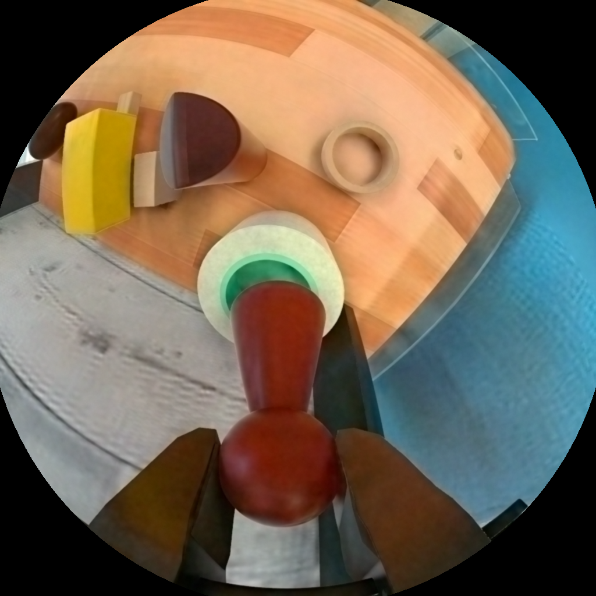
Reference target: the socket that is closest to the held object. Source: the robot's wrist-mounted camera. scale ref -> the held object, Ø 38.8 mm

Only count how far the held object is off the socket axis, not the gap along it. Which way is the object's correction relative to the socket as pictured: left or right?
Left
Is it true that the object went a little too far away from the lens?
No
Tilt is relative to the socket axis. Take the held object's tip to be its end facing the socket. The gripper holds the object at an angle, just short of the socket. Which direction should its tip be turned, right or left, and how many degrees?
Right, 4 degrees
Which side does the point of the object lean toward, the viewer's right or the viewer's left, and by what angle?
The viewer's left, 4°
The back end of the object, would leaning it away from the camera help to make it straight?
No
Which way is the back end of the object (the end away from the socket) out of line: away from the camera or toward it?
Away from the camera
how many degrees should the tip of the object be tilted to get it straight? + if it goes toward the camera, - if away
-5°
